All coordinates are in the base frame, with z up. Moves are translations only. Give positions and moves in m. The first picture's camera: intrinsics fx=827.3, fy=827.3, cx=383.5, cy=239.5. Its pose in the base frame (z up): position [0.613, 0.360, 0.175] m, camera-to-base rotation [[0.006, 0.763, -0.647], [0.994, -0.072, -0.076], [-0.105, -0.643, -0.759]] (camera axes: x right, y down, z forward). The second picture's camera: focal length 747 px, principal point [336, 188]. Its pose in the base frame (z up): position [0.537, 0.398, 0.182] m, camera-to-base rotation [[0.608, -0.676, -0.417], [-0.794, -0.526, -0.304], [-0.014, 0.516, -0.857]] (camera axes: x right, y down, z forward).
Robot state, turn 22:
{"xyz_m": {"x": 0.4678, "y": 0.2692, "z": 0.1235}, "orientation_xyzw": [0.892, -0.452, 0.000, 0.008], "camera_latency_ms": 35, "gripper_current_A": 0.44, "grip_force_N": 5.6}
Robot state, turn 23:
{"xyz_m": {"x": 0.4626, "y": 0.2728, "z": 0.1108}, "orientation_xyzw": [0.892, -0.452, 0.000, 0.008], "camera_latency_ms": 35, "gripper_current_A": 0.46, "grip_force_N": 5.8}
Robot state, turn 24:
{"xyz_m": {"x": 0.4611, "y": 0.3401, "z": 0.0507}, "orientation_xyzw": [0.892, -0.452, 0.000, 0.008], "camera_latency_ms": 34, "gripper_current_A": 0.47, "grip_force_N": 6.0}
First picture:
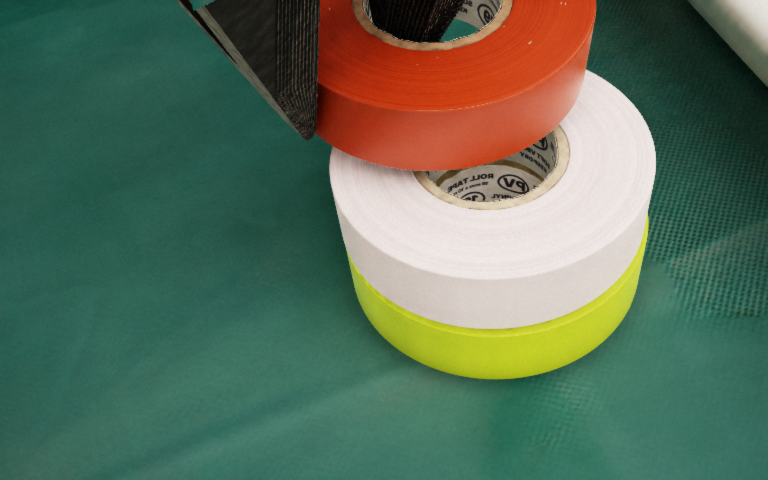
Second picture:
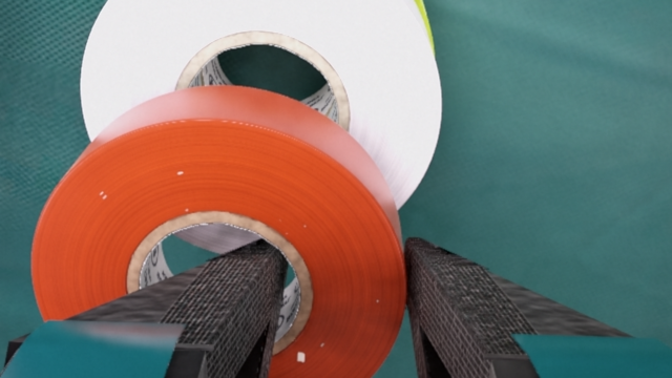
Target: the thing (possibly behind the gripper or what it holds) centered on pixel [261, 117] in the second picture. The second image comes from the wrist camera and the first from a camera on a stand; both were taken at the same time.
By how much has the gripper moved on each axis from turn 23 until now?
{"x": -0.0015, "y": 0.0673, "z": -0.0601}
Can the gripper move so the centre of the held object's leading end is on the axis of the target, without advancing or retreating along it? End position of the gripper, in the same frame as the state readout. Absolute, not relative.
{"x": 0.4880, "y": 0.3516, "z": 0.0507}
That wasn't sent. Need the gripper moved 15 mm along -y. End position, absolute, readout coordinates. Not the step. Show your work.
Now at {"x": 0.4611, "y": 0.3401, "z": 0.0507}
Move by {"x": 0.0000, "y": -0.0150, "z": 0.0000}
x: 0.4611 + 0.0000 = 0.4611
y: 0.3401 - 0.0150 = 0.3251
z: 0.0507 + 0.0000 = 0.0507
Answer: {"x": 0.4611, "y": 0.3251, "z": 0.0507}
